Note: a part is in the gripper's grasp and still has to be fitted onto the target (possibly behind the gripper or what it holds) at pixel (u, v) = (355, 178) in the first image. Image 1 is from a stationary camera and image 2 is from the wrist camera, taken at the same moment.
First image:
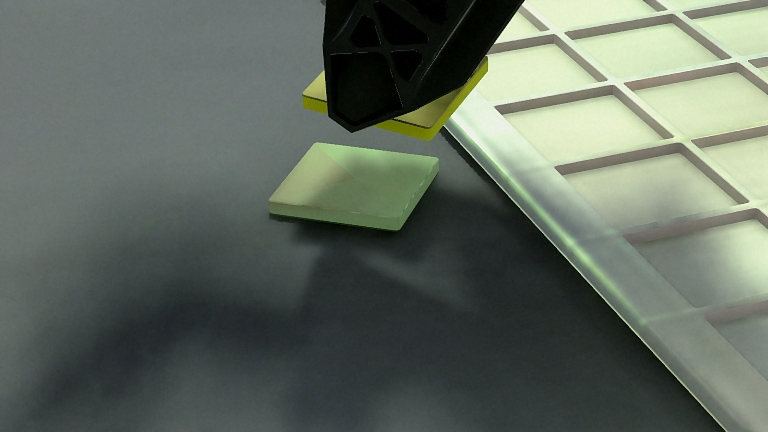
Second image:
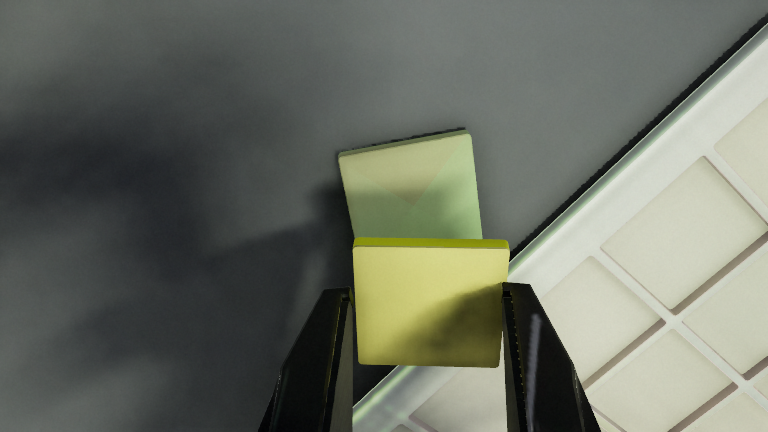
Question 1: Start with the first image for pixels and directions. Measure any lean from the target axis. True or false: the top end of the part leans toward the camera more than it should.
True

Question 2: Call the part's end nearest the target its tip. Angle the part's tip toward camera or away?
toward

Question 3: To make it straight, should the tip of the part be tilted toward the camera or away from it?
The tip should be tilted 9° toward the camera.

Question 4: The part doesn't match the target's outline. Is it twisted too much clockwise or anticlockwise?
clockwise

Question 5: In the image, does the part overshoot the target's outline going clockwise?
Yes.

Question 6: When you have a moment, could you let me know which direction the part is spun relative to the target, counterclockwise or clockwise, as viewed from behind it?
Clockwise

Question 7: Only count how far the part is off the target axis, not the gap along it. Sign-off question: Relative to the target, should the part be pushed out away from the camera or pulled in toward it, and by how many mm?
Out away from the camera, 4 mm

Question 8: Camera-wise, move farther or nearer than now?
Farther

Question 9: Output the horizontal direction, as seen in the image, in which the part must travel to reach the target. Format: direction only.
left
